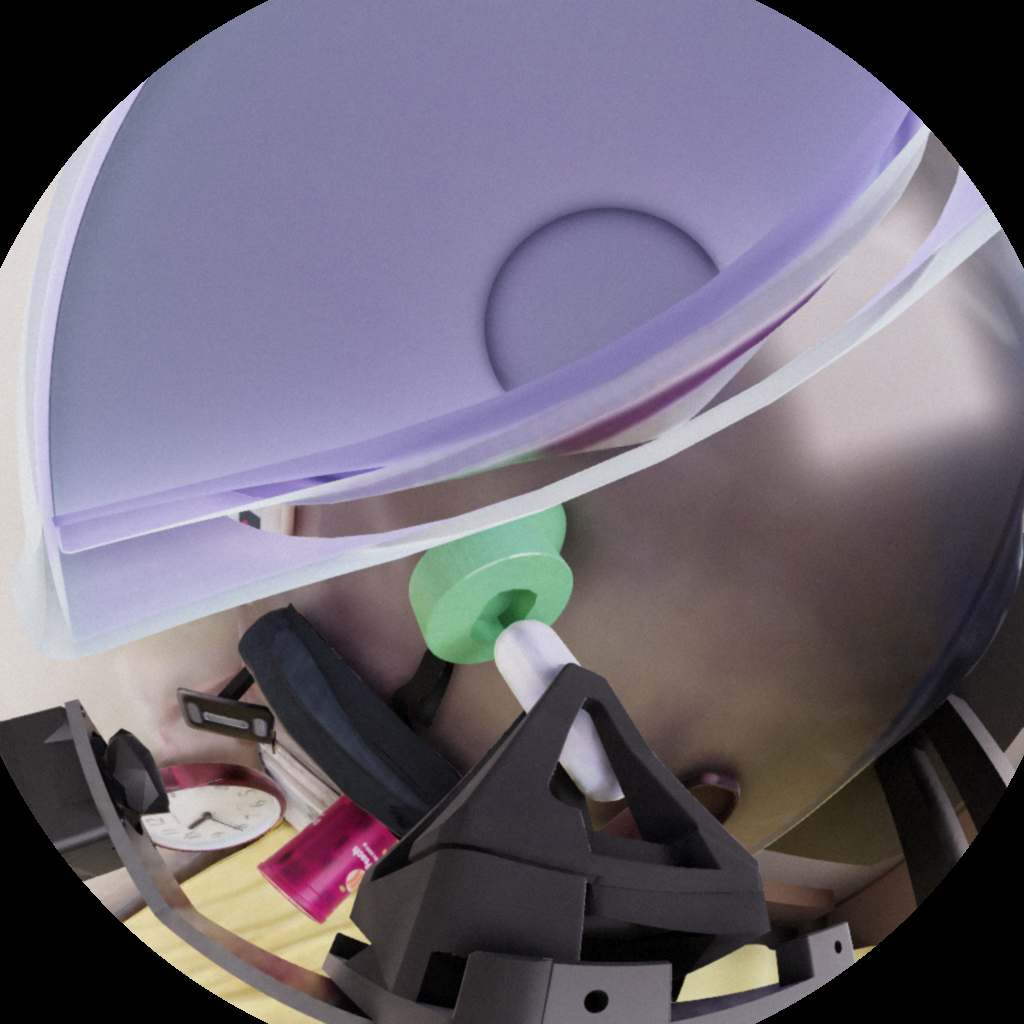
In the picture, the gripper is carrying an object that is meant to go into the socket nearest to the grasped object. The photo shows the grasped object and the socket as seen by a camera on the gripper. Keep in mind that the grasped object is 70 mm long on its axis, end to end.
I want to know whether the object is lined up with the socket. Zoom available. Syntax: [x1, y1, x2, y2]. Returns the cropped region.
[320, 490, 660, 830]
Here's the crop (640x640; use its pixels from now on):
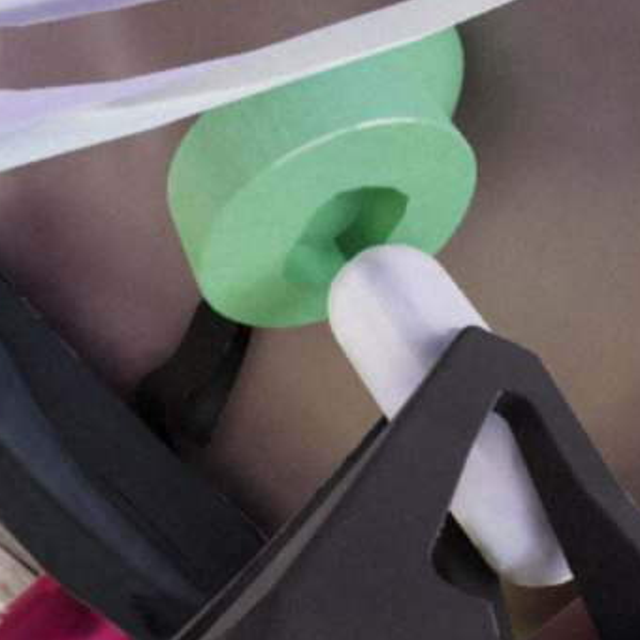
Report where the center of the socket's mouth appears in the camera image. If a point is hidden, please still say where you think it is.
(345, 237)
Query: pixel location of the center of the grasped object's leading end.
(360, 262)
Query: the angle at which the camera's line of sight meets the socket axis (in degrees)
58
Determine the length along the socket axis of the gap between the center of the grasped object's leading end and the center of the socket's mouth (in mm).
8.1
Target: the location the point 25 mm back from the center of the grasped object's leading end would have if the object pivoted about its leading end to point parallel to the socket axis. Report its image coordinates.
(423, 367)
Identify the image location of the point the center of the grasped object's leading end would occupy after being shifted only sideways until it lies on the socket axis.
(363, 267)
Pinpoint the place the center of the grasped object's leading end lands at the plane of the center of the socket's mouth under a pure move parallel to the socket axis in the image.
(342, 231)
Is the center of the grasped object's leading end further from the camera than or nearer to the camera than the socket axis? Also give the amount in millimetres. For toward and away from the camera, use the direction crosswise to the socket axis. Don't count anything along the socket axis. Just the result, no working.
2.4 mm nearer
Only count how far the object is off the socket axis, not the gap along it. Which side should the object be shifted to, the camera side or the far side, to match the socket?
The far side, 2.4 mm.
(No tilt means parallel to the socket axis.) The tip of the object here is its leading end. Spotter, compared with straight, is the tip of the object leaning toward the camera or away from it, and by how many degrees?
Toward the camera, 4°
